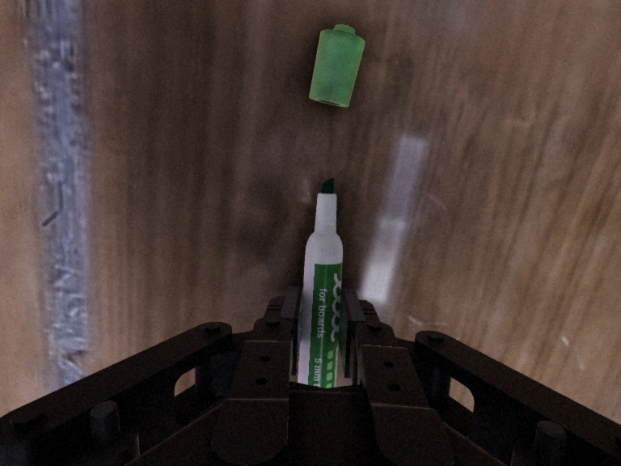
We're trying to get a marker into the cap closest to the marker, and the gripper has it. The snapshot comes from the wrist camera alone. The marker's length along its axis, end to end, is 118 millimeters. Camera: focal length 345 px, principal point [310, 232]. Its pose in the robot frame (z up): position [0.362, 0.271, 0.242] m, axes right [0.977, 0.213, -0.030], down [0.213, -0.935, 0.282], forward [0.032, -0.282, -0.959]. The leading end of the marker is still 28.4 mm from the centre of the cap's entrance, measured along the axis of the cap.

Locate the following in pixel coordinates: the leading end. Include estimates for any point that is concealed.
[330, 177]
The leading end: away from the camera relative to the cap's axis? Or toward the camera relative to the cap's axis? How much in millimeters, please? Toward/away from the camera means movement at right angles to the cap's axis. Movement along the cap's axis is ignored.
Hard to tell from this view: somewhere between 3.0 mm toward and 15.0 mm away. A closer look or another angle would help.
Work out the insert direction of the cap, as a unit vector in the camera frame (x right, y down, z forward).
[0.21, -0.94, -0.28]
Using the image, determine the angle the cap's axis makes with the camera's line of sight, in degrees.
85°
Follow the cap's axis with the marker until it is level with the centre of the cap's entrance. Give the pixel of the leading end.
[346, 106]
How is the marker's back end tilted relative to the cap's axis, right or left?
Right
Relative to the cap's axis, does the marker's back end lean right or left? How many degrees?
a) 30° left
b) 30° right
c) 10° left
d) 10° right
d
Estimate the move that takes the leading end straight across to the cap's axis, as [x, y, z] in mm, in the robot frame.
[-7.3, 0.0, 1.3]
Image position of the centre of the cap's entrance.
[328, 102]
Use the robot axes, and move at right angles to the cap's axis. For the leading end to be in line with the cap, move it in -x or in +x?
-x
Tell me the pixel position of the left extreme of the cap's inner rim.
[316, 99]
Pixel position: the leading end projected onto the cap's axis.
[312, 174]
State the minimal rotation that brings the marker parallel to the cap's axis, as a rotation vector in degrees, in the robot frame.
[8, 0, -10]
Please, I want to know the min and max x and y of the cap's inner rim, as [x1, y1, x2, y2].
[316, 99, 340, 105]
